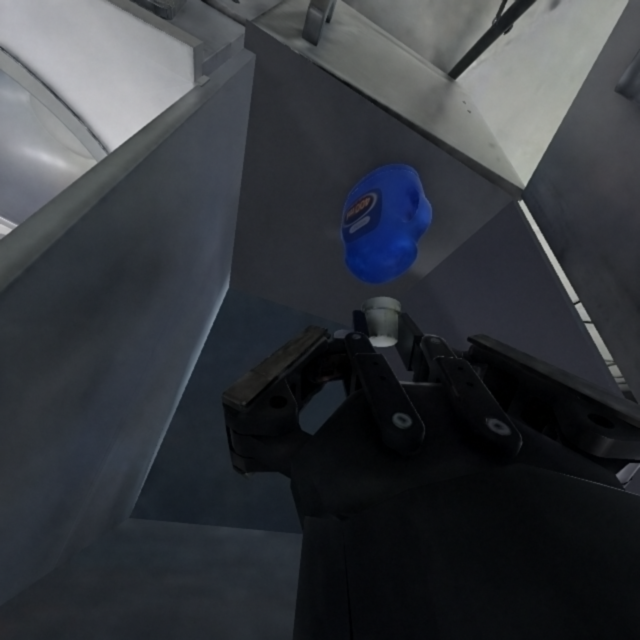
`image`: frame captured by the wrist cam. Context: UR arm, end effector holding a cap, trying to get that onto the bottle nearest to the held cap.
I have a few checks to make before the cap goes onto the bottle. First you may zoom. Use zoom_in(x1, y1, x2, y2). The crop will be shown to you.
zoom_in(320, 240, 450, 370)
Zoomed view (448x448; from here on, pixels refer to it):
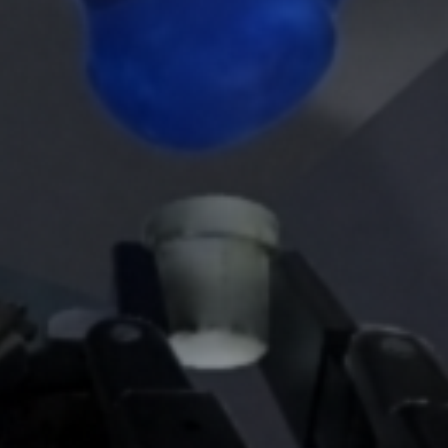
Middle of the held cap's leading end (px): [208, 228]
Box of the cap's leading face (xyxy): [141, 194, 278, 259]
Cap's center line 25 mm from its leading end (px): [211, 351]
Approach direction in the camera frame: [0.12, -0.83, 0.54]
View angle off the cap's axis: 61 degrees
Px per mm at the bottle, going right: 5.0
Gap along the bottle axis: 28.3 mm
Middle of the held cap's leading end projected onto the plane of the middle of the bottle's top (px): [206, 120]
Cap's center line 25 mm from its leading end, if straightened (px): [210, 343]
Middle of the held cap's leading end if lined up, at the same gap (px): [220, 229]

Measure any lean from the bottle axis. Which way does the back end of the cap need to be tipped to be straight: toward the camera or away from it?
The back end needs to be tipped toward the camera.

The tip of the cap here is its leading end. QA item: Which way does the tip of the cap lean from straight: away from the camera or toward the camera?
The tip leans 8° toward the camera.

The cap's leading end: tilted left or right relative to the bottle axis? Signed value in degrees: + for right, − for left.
0
